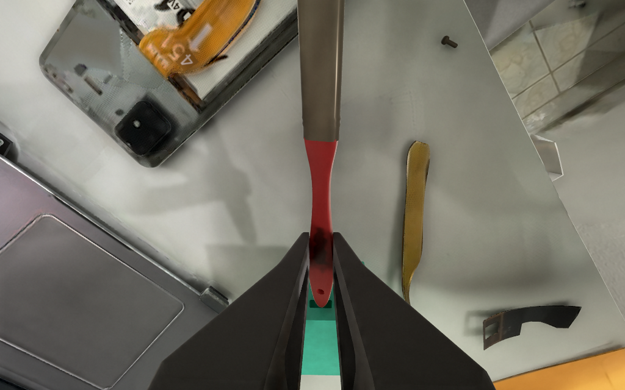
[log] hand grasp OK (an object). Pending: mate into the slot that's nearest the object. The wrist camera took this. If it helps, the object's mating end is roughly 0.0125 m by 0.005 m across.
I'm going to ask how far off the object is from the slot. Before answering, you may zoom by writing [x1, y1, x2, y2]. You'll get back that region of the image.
[270, 240, 370, 340]
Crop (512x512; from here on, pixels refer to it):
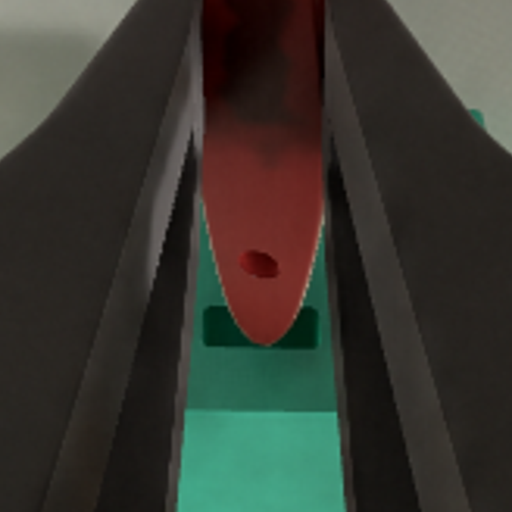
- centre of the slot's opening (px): (261,326)
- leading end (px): (265,327)
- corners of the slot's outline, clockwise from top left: (202,305), (319,306), (321,349), (201,347)
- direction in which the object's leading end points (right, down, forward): [0.02, 0.83, 0.55]
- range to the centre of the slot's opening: 15.2 cm
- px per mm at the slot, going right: 9.0
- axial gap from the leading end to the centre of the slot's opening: 2.6 mm
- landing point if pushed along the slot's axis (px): (265,343)
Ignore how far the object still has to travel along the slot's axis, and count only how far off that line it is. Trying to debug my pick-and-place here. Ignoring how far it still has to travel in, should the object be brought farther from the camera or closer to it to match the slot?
Farther
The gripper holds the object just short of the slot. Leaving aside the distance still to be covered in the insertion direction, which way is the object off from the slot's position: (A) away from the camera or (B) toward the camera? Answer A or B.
B
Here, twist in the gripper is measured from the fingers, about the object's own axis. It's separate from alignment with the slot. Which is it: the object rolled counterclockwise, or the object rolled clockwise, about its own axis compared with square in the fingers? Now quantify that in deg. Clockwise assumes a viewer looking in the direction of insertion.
clockwise, 14°
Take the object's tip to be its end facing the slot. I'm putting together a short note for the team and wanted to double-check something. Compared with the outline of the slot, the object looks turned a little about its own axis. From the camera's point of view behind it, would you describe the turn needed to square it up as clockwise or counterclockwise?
Counterclockwise
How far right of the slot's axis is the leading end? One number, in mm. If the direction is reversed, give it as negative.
+0.5
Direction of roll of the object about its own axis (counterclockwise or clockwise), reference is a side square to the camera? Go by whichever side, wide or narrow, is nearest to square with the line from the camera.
clockwise
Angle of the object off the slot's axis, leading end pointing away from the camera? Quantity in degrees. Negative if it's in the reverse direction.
+8
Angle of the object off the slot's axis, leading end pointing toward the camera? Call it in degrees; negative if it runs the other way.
-8
